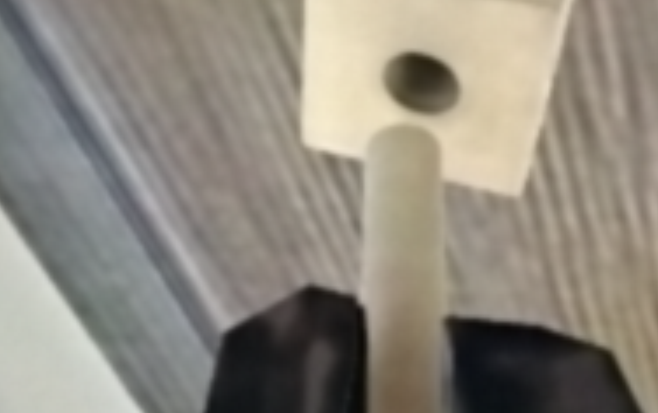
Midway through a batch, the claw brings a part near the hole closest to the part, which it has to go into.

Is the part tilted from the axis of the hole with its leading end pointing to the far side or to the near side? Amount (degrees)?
4 deg to the far side
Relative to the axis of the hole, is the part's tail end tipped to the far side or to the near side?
Near side
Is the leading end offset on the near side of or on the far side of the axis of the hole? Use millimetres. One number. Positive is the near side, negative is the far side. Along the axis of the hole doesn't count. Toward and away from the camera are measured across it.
0
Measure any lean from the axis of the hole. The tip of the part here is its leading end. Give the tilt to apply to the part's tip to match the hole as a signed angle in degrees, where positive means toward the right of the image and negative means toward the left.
+14°
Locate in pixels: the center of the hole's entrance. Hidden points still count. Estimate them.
(421, 84)
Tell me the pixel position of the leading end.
(403, 149)
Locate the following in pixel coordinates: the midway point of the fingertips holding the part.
(405, 375)
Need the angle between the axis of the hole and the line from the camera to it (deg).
44
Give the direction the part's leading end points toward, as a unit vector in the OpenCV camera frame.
[0.03, -0.76, 0.65]
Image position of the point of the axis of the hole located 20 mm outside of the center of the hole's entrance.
(377, 206)
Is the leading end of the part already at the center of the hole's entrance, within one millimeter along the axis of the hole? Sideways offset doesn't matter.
No
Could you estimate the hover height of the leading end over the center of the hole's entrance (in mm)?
11
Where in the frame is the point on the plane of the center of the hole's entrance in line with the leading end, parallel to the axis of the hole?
(426, 83)
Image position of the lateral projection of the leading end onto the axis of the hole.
(397, 150)
